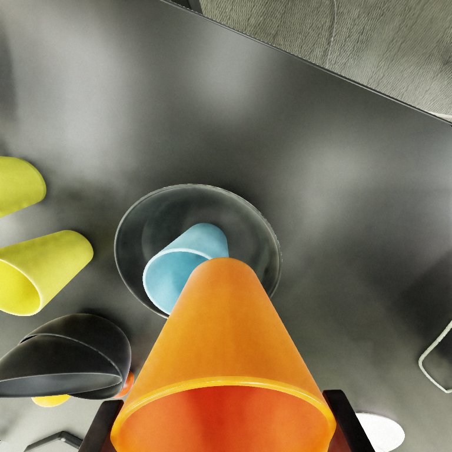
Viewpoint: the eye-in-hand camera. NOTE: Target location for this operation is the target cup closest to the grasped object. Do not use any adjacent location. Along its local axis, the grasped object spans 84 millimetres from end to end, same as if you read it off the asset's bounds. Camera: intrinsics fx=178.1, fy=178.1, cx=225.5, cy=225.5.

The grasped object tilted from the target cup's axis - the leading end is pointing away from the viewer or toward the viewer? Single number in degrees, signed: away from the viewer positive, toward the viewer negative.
+3
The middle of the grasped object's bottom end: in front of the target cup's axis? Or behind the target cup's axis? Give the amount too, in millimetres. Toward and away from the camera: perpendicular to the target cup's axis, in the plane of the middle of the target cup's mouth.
in front, 18.6 mm
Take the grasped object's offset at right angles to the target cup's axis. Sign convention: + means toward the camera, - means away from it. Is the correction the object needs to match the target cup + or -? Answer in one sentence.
The correction is -.
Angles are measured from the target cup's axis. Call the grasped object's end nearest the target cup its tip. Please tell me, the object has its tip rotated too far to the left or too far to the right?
Too far to the left.
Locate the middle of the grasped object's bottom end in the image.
[223, 286]
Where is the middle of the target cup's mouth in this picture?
[187, 288]
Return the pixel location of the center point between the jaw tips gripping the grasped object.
[223, 381]
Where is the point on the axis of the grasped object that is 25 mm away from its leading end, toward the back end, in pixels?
[223, 312]
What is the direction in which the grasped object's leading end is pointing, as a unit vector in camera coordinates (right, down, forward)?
[-0.02, -0.37, 0.93]
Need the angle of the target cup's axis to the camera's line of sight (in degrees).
45°
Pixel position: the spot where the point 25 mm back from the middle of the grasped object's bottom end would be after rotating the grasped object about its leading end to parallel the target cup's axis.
[219, 312]
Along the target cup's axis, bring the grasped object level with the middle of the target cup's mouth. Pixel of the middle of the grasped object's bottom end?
[223, 281]
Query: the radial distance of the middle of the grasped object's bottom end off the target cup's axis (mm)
33.5 mm
